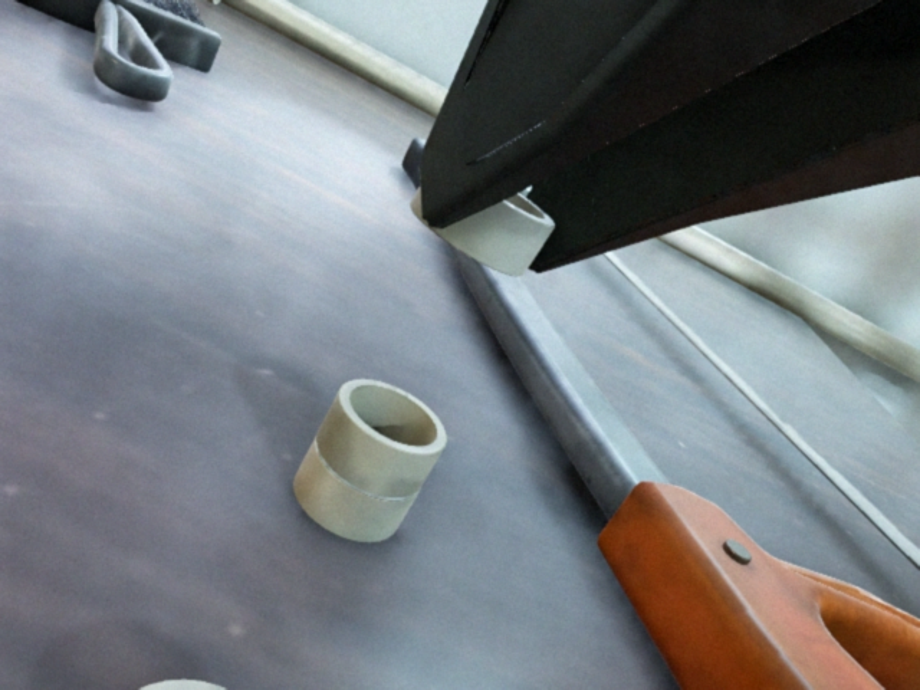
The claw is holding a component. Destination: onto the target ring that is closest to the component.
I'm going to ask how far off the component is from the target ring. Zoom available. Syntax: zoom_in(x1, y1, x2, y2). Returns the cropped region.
zoom_in(190, 160, 600, 570)
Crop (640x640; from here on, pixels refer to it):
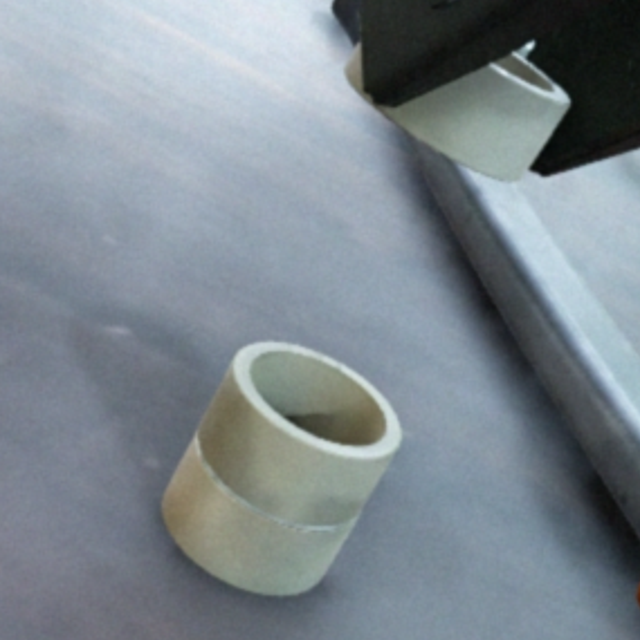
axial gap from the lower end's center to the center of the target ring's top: 34.8 mm
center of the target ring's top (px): (319, 396)

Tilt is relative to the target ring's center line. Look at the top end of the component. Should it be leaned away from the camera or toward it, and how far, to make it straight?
Toward the camera, 4.0 degrees
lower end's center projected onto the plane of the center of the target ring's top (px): (286, 391)

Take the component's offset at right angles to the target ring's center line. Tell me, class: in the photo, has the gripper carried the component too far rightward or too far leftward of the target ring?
It has carried it too far leftward.

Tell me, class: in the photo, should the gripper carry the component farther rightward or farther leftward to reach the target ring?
It should carry it farther rightward.
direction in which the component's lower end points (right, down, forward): [-0.52, 0.80, 0.29]
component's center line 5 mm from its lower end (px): (458, 83)

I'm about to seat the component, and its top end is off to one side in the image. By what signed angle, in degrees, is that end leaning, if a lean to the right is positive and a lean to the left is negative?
3.4°

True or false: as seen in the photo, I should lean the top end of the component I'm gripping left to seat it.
True
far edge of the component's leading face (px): (441, 109)
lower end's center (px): (432, 124)
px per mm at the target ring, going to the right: 8.8

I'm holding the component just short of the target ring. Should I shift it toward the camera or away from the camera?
I should shift it away from the camera.
